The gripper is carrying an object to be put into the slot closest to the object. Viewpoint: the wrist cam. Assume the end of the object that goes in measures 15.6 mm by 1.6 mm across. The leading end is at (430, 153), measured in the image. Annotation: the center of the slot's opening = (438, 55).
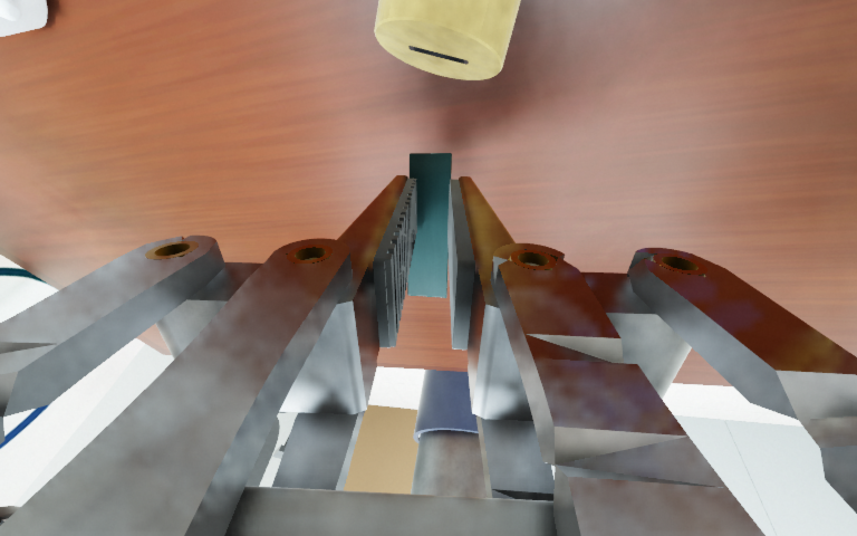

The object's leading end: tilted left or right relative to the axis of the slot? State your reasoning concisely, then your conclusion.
Leading end at (430, 153)
50 mm back along its center line: (427, 287)
If it were straight, that would be at (401, 279)
The difference has a component of 25.8 px right
At about 2.5 px/mm, that's 25.8 / 2.5 = 10.3 mm
Its rear end leans asin(10.3 / 50) = 12° that way, so its leading end points left
So: left
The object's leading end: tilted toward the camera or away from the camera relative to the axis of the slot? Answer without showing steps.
away
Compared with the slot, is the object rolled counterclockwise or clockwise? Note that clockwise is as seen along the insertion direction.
counterclockwise
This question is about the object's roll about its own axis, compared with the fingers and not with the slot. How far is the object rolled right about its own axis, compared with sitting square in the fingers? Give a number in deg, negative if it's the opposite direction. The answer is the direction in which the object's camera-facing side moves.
-8
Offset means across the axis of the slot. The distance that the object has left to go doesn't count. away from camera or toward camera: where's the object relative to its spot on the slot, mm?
away from camera, 4.3 mm
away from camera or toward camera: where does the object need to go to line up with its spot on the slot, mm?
toward camera, 4.3 mm
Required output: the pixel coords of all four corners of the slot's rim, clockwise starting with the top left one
(412, 46), (464, 60), (464, 63), (413, 50)
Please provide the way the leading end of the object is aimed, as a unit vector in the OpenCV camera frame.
[0.02, -0.99, -0.17]
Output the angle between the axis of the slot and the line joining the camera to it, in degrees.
73
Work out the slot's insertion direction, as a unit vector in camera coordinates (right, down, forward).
[0.24, -0.93, -0.28]
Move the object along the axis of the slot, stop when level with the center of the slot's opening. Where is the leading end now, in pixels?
(451, 63)
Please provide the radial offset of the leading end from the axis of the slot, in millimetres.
6.3
